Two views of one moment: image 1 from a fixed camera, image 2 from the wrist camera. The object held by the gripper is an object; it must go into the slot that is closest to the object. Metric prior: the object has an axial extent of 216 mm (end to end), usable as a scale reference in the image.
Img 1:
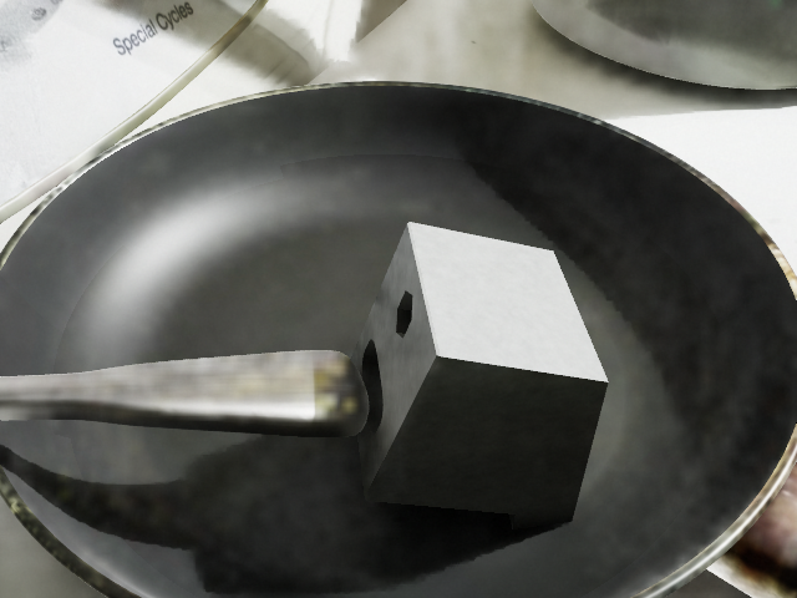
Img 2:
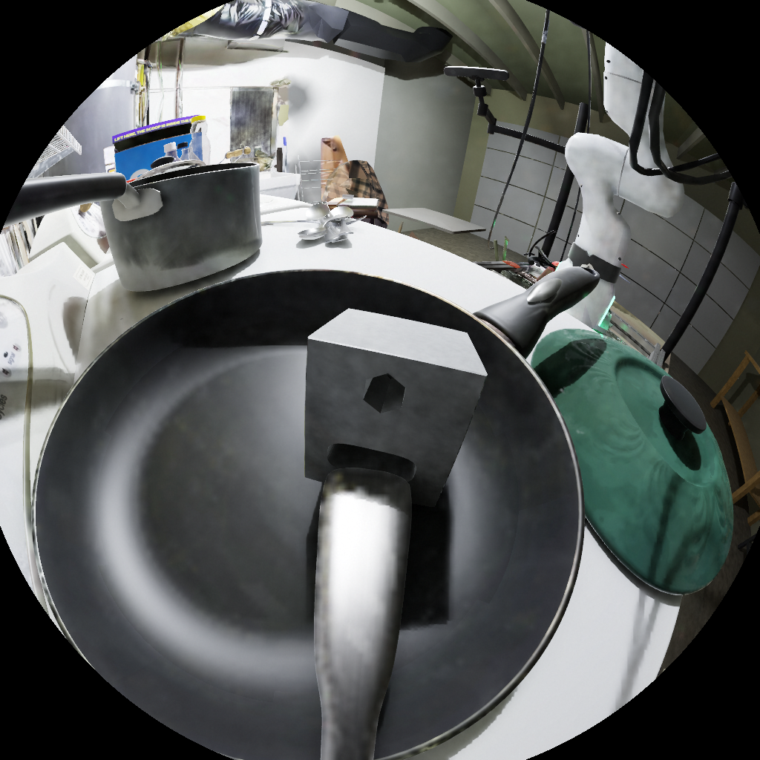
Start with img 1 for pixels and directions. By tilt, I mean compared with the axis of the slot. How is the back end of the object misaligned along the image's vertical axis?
Tilted down
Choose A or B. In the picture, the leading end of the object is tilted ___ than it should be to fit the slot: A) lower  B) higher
B
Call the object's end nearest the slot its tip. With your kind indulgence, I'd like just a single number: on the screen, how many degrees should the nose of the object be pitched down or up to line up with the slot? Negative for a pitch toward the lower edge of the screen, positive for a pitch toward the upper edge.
-8.2°
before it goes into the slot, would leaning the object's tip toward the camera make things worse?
no
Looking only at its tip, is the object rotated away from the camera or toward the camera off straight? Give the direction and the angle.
Away from the camera, 2.8°
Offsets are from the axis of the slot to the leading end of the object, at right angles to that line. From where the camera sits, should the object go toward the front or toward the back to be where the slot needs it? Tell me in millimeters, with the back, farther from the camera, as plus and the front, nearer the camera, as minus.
-1.6 mm
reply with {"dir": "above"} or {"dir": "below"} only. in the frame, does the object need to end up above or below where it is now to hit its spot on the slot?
{"dir": "above"}
